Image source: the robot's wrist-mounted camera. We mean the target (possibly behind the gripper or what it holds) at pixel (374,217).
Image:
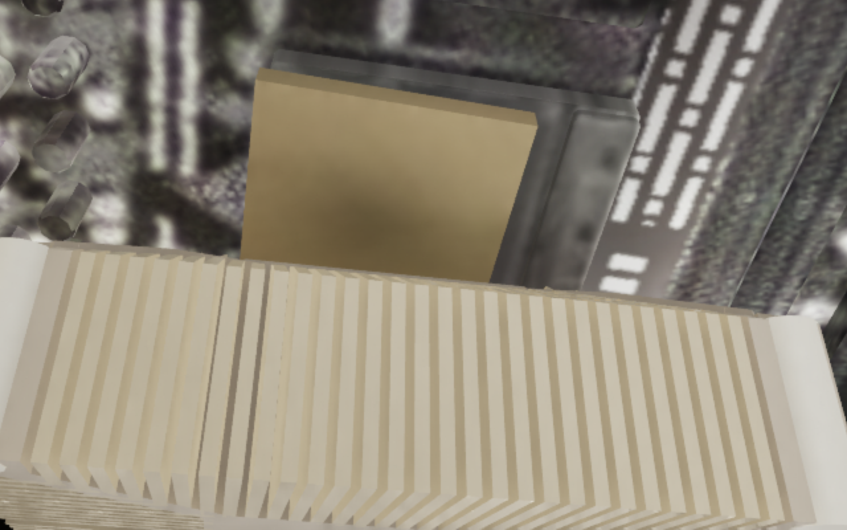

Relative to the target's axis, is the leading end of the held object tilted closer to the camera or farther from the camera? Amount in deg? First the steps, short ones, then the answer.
If it were straight, the held object would be seen about 45° from end-on
It's seen about 70° from end-on
Its rear end leans 70 - 45 = 25° farther from the camera, so its leading end points closer to the camera
=> closer, 25 degrees
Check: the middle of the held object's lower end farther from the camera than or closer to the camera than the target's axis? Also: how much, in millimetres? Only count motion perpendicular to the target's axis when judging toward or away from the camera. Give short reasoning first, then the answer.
Leading end at [366, 318], target at [374, 217]
Gap along the axis ≈ 21.5 mm
Pushed straight on, it lands at [373, 213]
Its miss has a component of 4.2 px closer to the camera
Scale that way ≈ 5.27 px/mm
Offset = 4.2 / 5.27 = 0.8 mm
=> closer, 0.8 mm
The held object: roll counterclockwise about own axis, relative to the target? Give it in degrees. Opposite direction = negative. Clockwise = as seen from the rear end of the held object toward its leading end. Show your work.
Across its leading end, its midline runs from [198, 302] to [529, 333]
Matched to the target, that would run from [198, 303] to [530, 332]
So it's rolled about 1° clockwise
=> -1
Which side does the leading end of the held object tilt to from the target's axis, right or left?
left
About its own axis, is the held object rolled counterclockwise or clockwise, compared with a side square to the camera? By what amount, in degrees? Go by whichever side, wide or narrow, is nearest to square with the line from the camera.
clockwise, 8 degrees
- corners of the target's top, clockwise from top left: [254, 78], [540, 123], [475, 334], [233, 297]
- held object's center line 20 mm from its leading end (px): [360, 487]
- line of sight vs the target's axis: 39 degrees
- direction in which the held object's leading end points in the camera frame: [0.05, -0.83, 0.56]
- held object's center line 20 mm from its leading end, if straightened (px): [357, 454]
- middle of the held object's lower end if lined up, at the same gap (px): [367, 323]
